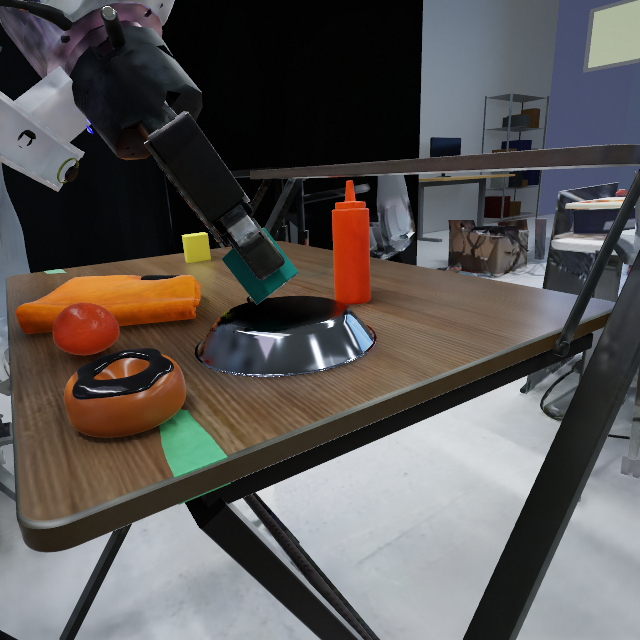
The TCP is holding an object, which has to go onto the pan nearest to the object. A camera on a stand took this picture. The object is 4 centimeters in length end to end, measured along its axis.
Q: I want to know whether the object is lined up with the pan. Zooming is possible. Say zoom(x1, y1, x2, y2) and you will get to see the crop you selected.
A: zoom(160, 180, 380, 400)
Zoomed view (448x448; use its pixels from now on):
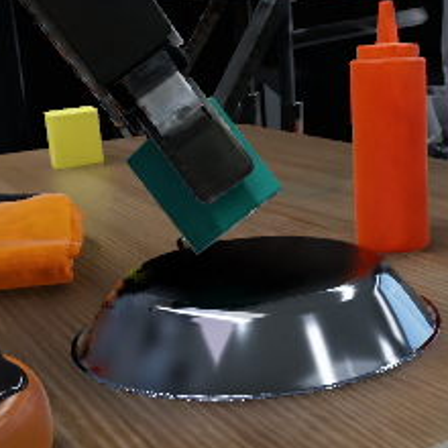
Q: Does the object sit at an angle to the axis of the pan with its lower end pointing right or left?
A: Right
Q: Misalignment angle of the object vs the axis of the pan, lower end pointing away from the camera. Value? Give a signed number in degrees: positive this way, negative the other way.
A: -14
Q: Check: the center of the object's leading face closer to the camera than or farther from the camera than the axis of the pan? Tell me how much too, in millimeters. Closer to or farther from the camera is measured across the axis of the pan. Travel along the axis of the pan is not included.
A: Hard to tell from this view: somewhere between 14 mm closer and 2 mm closer. A closer look or another angle would help.
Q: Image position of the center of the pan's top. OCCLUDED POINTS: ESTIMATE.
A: (256, 264)
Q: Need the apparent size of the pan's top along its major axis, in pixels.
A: 249 px
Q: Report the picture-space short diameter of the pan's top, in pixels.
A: 69 px
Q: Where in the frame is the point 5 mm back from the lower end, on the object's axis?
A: (230, 210)
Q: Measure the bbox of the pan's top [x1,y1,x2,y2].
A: [131, 233, 379, 305]
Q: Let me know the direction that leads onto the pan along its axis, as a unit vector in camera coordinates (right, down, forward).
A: [0.05, 0.95, 0.30]
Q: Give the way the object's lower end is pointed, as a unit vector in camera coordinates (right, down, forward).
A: [0.61, 0.79, 0.09]
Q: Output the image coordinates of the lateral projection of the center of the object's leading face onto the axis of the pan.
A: (252, 217)
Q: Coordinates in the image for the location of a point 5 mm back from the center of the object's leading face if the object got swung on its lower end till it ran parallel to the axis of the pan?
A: (238, 208)
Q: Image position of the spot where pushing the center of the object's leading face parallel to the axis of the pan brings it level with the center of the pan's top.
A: (243, 270)
